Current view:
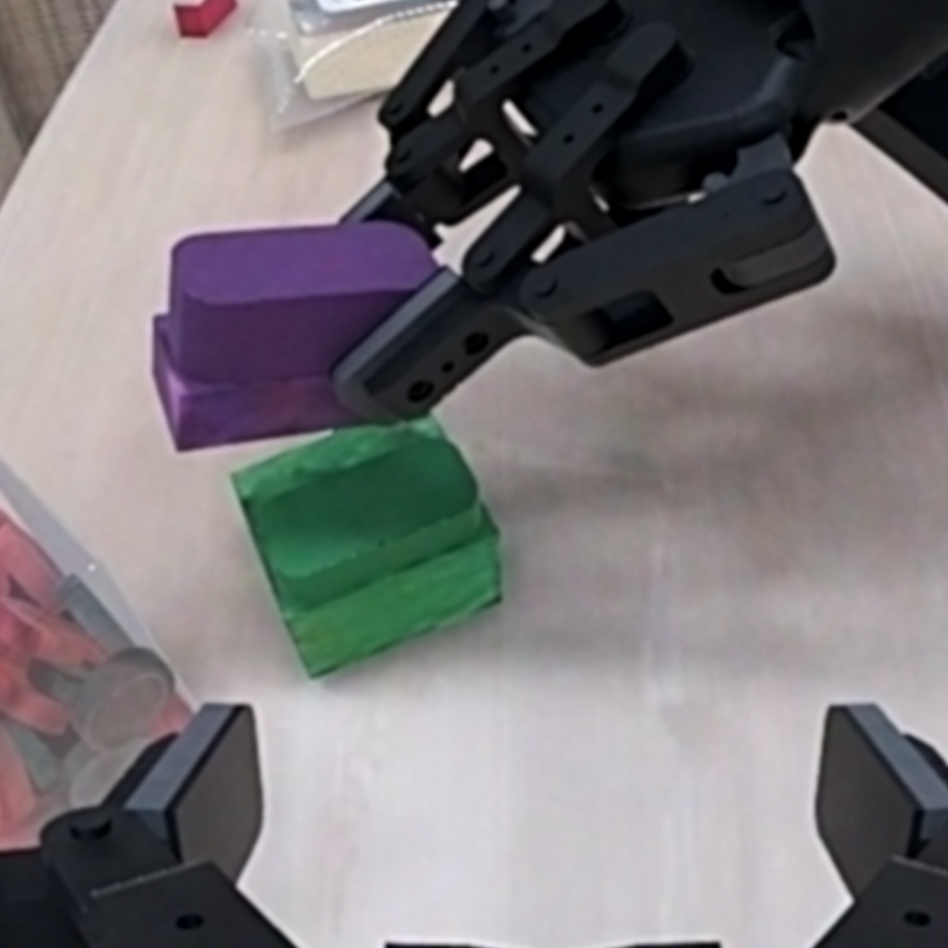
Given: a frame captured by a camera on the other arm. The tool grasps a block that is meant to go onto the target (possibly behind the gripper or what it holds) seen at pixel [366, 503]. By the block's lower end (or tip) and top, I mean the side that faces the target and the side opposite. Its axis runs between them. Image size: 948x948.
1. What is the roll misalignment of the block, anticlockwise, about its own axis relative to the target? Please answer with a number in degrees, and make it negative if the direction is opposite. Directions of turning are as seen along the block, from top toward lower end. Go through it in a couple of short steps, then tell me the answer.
Across its lower end, its midline runs from (162, 411) to (407, 379)
Matched to the target, that would run from (162, 411) to (406, 379)
So it's rolled about 0°
Answer: 0
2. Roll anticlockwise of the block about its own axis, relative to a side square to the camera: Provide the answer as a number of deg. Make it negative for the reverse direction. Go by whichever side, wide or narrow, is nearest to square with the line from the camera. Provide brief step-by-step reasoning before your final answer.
Across its lower end, its midline runs from (162, 411) to (407, 379)
Square to the camera, that would run from (162, 379) to (416, 410)
So it's rolled about 22° anticlockwise
Answer: 22
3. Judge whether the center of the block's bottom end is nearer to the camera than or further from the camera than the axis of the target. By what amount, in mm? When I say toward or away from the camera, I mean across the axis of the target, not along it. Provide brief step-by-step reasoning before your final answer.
Lower end at (289, 394), target at (366, 503)
Gap along the axis ≈ 31.9 mm
Pushed straight on, it lands at (310, 470)
Its miss has a component of 46.0 px further from the camera
Scale that way ≈ 3.06 px/mm
Offset = 46.0 / 3.06 = 15.0 mm
Answer: Further, 15.0 mm
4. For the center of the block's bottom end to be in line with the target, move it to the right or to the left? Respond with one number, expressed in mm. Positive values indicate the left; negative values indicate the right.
-12.0
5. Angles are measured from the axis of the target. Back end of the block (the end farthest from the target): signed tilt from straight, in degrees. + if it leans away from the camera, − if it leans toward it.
7°
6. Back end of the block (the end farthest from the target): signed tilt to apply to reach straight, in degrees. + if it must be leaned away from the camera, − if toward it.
-7°
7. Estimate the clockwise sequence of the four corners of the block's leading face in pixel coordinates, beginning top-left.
(150, 371), (386, 344), (430, 418), (176, 454)
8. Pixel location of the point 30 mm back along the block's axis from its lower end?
(303, 292)
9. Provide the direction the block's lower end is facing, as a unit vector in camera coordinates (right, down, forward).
[-0.25, 0.65, 0.72]
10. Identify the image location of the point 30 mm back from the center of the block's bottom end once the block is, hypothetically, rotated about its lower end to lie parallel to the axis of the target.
(265, 307)
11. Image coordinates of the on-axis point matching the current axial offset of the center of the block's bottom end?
(349, 427)
